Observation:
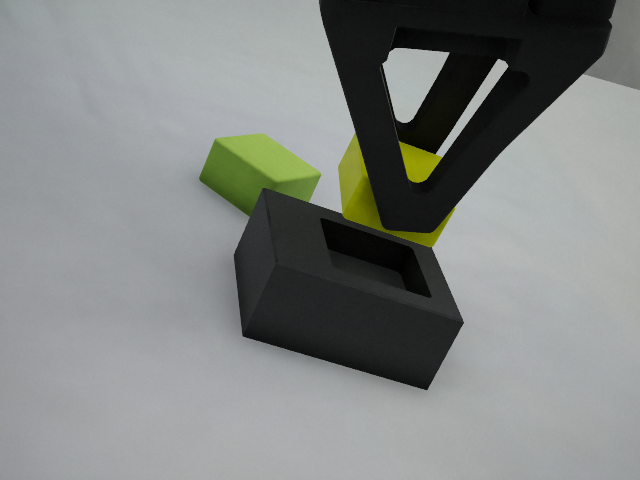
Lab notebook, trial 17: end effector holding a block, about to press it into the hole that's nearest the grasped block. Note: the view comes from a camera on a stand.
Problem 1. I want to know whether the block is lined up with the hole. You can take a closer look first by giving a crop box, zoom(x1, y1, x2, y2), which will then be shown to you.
zoom(200, 120, 410, 330)
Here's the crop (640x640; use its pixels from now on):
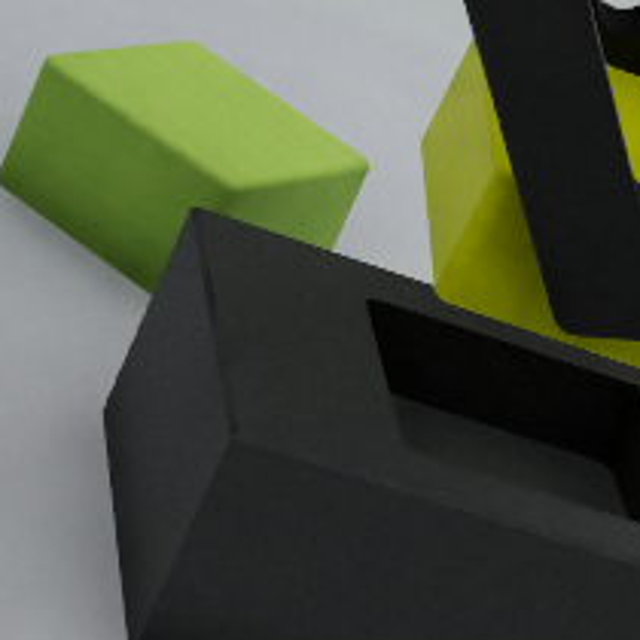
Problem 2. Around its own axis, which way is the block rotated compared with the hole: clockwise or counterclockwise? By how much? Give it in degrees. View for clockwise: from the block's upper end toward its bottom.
clockwise, 1.6 degrees
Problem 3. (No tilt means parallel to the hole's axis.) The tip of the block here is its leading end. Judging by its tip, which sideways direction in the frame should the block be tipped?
Right
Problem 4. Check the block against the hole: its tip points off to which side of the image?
Left
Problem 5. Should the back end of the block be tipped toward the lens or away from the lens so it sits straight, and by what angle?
Away from the lens, 7.7°
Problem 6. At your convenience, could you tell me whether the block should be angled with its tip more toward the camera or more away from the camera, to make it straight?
Toward
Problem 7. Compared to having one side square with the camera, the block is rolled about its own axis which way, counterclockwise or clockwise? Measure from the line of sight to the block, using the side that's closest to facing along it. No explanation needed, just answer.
counterclockwise
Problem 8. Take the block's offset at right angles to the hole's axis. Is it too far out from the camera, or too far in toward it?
Too far out from the camera, 10.5 mm.
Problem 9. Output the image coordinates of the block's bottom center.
(560, 266)
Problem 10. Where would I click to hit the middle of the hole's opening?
(532, 416)
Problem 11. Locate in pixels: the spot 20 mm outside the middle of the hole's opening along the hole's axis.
(622, 233)
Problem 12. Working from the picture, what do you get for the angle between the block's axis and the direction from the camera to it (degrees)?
62.2 degrees
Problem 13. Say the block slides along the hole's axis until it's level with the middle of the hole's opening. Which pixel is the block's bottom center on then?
(514, 361)
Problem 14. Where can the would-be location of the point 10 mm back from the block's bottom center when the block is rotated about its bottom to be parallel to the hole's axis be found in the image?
(604, 175)
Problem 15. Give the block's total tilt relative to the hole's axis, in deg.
8.0 degrees
